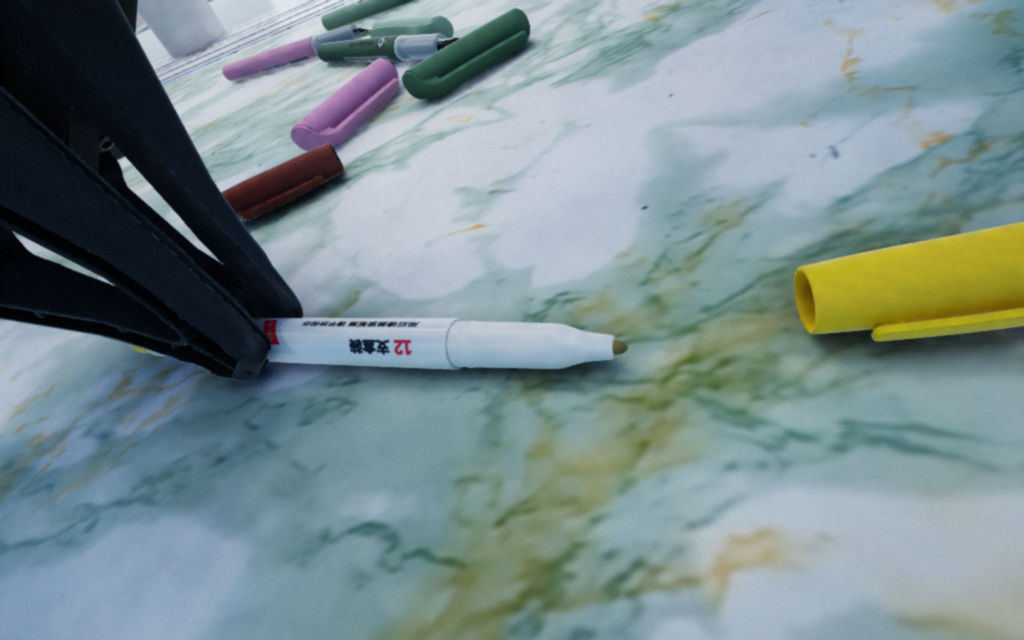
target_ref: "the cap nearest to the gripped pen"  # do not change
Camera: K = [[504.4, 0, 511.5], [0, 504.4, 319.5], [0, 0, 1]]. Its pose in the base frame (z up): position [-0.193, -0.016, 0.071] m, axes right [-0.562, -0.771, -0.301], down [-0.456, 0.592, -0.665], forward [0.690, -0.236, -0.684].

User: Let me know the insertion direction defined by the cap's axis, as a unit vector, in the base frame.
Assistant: [-0.65, -0.76, 0.01]
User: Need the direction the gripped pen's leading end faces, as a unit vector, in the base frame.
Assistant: [-0.80, -0.61, 0.01]
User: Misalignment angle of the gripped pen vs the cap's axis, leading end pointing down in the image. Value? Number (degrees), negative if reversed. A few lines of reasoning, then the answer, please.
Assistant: Leading end at (627, 347)
50 mm back along its center line: (386, 342)
If it were straight, that would be at (368, 386)
The difference has a component of 41.2 px up in the image
At about 4.97 px/mm, that's 41.2 / 4.97 = 8.3 mm
Its back end leans asin(8.3 / 50) = 10° that way, so its leading end points down in the image
So: 10
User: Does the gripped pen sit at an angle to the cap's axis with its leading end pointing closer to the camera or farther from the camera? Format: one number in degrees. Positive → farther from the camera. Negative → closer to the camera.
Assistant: -8
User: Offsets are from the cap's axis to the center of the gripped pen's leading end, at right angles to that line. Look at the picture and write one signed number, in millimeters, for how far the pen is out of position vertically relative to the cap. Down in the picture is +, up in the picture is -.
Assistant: +3.2 mm
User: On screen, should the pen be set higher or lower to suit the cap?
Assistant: higher
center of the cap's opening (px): (804, 300)
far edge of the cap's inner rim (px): (796, 302)
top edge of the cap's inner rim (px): (798, 270)
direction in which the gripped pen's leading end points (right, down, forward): [0.91, 0.00, -0.41]
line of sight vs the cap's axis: 76°
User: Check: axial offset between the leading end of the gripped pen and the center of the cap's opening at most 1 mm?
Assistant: no
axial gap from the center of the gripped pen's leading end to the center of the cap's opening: 27.4 mm
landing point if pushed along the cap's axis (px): (809, 320)
